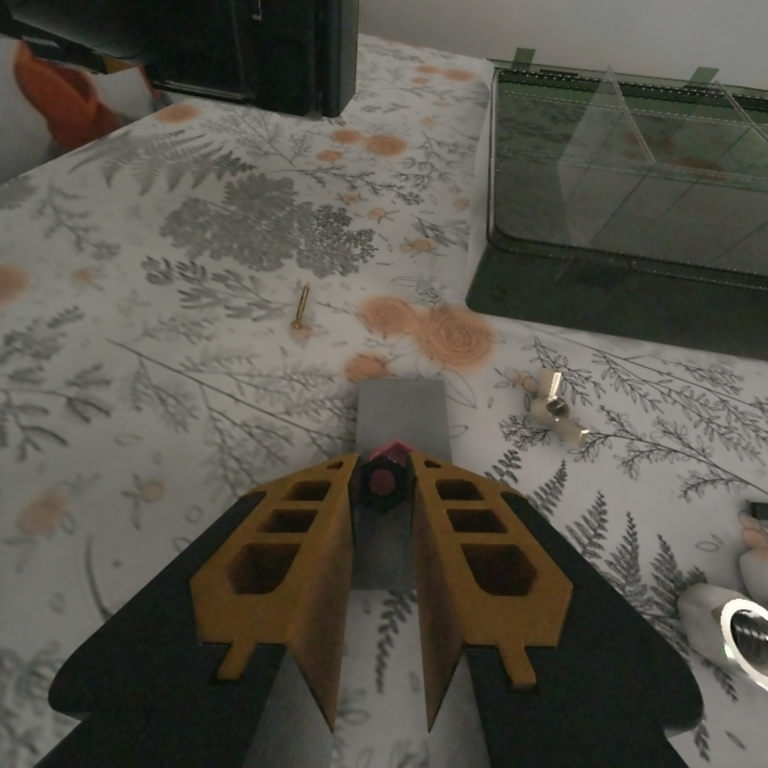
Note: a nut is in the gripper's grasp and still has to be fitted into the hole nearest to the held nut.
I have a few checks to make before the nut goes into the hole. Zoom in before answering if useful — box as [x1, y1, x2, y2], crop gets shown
[300, 410, 460, 570]
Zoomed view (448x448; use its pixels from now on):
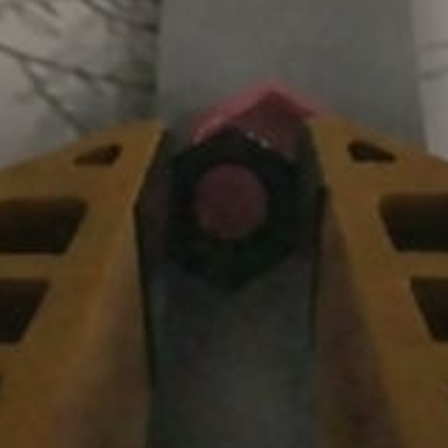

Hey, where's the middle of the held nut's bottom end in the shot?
(230, 198)

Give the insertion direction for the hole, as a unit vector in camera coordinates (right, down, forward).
[-0.03, 0.42, 0.90]

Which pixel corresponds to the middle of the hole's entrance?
(271, 172)

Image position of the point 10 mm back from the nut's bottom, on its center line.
(229, 207)

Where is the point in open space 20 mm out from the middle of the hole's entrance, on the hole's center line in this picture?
(283, 154)

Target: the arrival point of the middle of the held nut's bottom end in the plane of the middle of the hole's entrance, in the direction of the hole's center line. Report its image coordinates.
(230, 201)

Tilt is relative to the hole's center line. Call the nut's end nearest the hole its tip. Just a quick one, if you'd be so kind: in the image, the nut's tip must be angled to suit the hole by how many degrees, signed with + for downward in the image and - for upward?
+10°

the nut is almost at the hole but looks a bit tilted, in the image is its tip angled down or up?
its tip is angled up.

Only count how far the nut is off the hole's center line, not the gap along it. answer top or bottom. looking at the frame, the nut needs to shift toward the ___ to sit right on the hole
top
